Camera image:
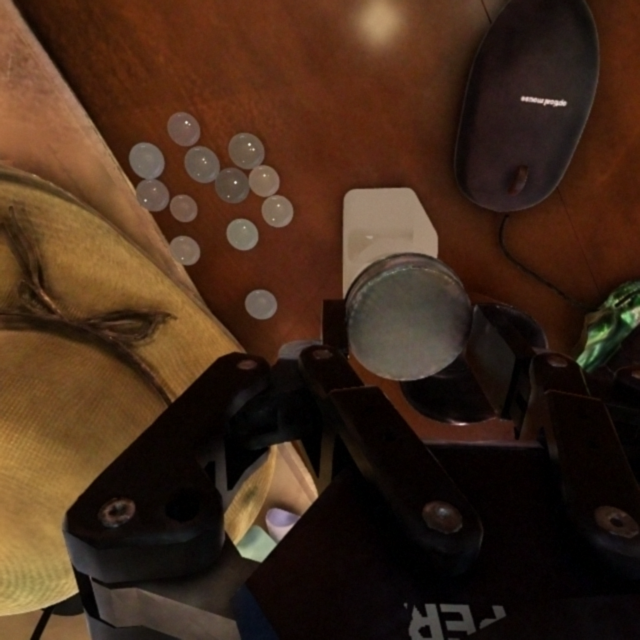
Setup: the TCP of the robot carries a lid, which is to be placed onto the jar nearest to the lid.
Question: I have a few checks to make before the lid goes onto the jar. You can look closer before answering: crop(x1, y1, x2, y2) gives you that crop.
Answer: crop(300, 120, 580, 400)
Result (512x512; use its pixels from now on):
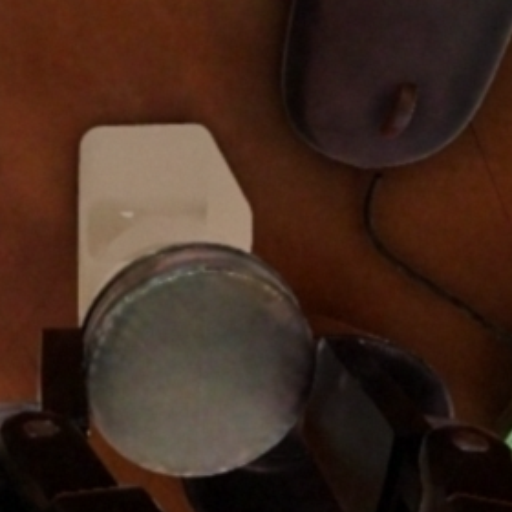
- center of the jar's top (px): (172,320)
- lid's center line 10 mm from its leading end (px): (198,375)
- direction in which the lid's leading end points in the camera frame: [-0.01, -0.43, 0.90]
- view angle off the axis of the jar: 27°
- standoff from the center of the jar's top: 32 mm
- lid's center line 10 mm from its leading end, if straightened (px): (195,377)
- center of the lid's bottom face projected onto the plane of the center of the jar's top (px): (173,285)

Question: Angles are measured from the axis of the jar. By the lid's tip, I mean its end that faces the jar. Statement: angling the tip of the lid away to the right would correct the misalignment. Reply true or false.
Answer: true

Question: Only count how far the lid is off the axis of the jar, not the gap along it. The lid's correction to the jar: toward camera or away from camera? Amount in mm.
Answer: Away from camera, 8 mm.

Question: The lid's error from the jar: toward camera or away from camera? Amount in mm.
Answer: Toward camera, 8 mm.

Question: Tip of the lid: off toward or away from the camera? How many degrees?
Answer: Away, 2°

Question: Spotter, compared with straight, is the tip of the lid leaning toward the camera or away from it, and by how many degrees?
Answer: Away from the camera, 2°
